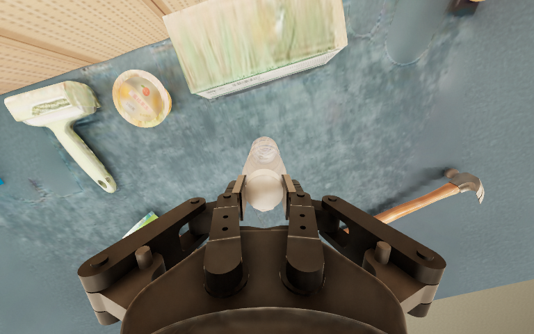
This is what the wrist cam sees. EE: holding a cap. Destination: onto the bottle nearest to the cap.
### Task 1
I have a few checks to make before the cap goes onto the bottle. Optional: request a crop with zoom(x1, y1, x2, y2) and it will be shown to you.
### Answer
zoom(210, 140, 310, 240)
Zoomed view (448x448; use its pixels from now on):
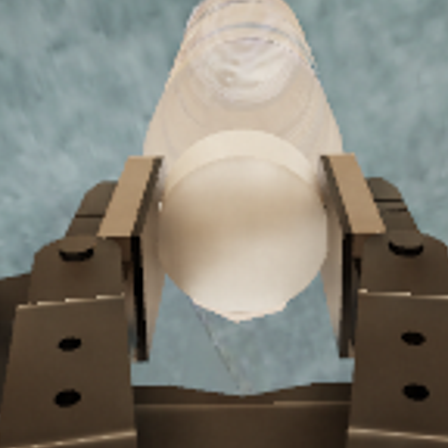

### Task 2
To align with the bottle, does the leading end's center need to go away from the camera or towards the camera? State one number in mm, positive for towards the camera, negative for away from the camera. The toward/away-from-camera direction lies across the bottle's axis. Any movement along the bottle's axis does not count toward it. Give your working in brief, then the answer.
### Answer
Leading end at (242, 204), bottle at (242, 265)
Gap along the axis ≈ 2.4 mm
Pushed straight on, it lands at (242, 200)
Its miss has a component of 65.5 px towards the camera
Scale that way ≈ 4.73 px/mm
Offset = 65.5 / 4.73 = 13.8 mm
Answer: -13.8

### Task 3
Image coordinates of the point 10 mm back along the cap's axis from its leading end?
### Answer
(242, 229)

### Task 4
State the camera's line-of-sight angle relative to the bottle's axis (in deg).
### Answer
26°

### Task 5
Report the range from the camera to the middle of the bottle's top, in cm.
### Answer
16.3 cm

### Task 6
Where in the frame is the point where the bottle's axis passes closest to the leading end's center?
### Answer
(242, 271)

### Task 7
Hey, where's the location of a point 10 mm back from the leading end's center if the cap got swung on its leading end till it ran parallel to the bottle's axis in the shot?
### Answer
(242, 226)
